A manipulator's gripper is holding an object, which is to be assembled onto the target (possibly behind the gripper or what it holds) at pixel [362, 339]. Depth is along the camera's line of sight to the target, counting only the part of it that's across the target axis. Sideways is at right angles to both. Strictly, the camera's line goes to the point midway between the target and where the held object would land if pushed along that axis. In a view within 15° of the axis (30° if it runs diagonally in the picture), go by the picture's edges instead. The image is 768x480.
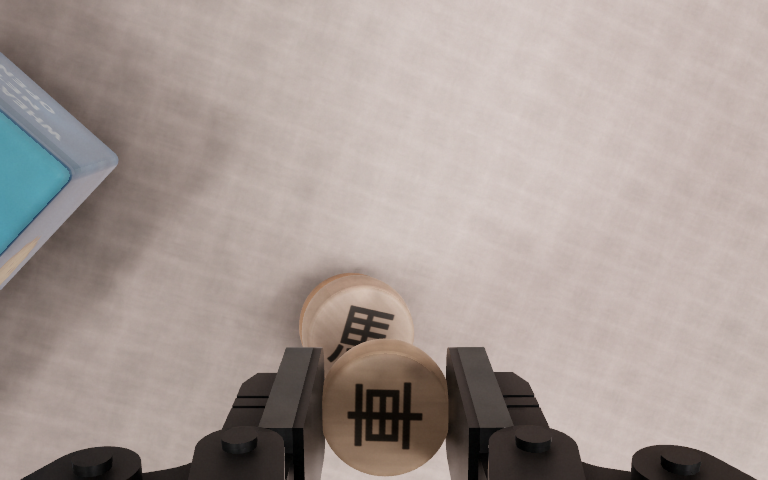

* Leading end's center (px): (385, 397)
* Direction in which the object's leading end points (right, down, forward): [0.00, -0.14, 0.99]
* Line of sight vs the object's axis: 18.5 deg
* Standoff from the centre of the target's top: 22.3 mm
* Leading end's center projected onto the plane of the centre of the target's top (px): (363, 357)
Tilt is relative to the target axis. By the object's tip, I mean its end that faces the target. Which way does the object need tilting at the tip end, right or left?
Left
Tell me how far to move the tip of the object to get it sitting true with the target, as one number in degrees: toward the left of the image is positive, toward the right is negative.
8.9°
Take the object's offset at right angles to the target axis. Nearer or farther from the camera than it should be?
farther
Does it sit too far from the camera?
Yes.
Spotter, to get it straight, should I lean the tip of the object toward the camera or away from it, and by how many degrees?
Toward the camera, 10.3°
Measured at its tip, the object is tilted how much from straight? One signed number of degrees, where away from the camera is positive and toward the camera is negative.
+10.3°
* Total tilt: 13.6 deg
